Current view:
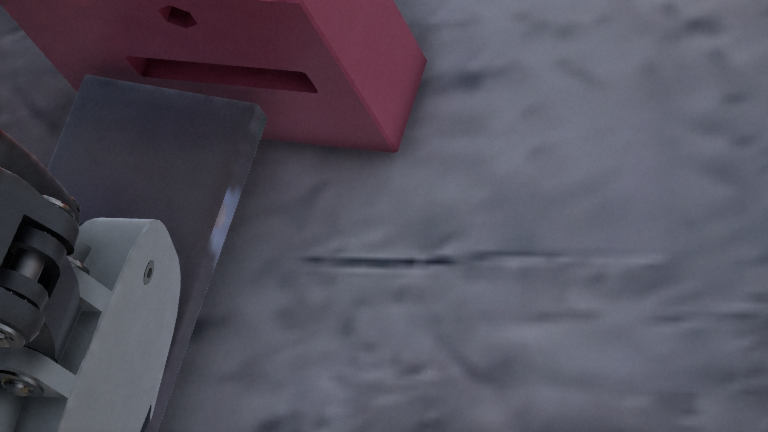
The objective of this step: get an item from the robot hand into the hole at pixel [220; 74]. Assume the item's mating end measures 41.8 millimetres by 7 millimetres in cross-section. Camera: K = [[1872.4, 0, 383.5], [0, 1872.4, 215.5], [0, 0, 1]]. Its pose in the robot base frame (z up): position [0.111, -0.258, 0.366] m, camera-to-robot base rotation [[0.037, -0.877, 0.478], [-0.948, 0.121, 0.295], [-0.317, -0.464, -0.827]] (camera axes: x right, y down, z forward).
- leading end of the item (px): (176, 92)
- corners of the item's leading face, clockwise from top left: (84, 71), (259, 98), (269, 114), (96, 88)
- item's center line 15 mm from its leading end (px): (152, 154)
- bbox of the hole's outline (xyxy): [123, 55, 319, 93]
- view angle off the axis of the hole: 65 degrees
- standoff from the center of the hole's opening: 3 mm
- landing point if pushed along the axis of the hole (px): (181, 80)
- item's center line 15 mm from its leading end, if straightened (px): (152, 154)
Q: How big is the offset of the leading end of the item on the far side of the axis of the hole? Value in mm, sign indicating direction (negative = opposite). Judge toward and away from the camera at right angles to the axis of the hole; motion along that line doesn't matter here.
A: 10
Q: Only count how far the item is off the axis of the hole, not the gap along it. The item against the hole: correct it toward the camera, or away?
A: toward the camera
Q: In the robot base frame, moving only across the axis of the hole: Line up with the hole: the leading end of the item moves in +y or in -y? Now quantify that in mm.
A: 11 mm -y
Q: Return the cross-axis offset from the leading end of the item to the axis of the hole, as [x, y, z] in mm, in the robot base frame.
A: [-3.0, -11.1, 4.3]
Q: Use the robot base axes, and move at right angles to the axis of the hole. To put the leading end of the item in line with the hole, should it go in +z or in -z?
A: +z
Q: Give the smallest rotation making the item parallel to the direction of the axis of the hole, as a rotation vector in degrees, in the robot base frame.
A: [0, 0, 0]
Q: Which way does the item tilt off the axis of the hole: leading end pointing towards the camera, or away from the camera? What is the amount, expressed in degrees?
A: 1 degree towards
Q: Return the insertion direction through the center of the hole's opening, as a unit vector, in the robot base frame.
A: [0.97, -0.26, 0.00]
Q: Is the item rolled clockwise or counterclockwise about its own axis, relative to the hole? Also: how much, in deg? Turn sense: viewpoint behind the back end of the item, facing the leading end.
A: 5 degrees clockwise
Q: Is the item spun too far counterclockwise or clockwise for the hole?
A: Clockwise
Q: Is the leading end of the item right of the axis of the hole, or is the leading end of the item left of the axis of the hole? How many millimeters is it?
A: 7 mm left
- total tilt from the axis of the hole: 1 degree
